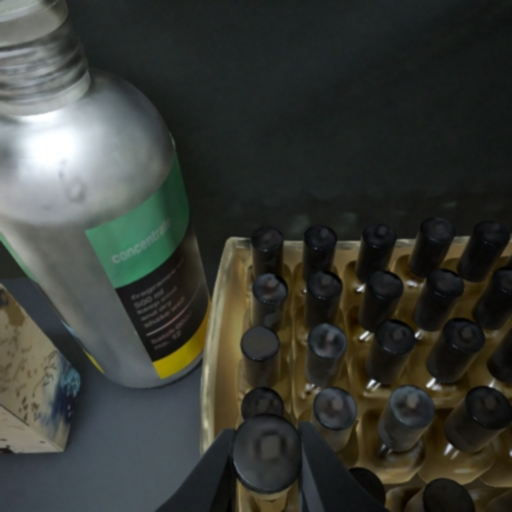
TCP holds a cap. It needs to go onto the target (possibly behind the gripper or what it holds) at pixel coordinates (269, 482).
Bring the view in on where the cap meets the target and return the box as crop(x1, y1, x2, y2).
crop(180, 342, 350, 512)
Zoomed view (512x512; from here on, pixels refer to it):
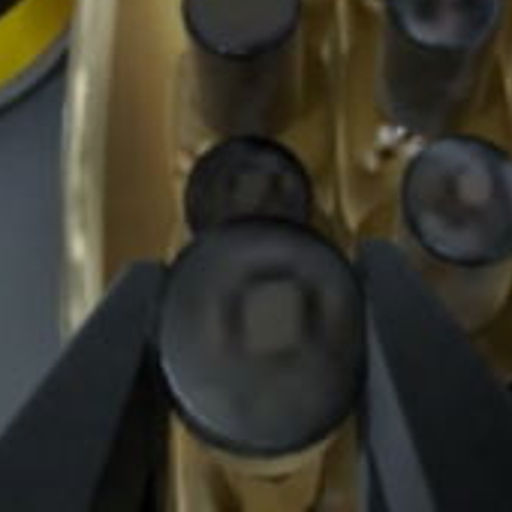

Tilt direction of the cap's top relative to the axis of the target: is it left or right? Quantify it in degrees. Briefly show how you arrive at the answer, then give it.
Lower end at (263, 374)
20 mm back along its center line: (262, 346)
If it were straight, that would be at (256, 306)
The difference has a component of 5.0 px right
At about 13.28 px/mm, that's 5.0 / 13.28 = 0.4 mm
Its top leans asin(0.4 / 20) = 1° that way, so its lower end points left
=> 1° right

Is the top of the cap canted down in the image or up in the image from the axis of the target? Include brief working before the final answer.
Lower end at (263, 374)
20 mm back along its center line: (262, 346)
If it were straight, that would be at (256, 306)
The difference has a component of 39.3 px down in the image
At about 13.97 px/mm, that's 39.3 / 13.97 = 2.8 mm
Its top leans asin(2.8 / 20) = 8° that way, so its lower end points up in the image
=> down

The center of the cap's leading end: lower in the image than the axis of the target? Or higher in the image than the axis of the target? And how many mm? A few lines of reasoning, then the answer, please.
Lower end at (263, 374), target at (268, 422)
Gap along the axis ≈ 34.9 mm
Pushed straight on, it lands at (272, 458)
Its miss has a component of 35.1 px down in the image
Scale that way ≈ 10.19 px/mm
Offset = 35.1 / 10.19 = 3.4 mm
=> 3.4 mm lower
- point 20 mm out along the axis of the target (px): (263, 375)
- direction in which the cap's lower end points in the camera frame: [0.03, 0.51, 0.86]
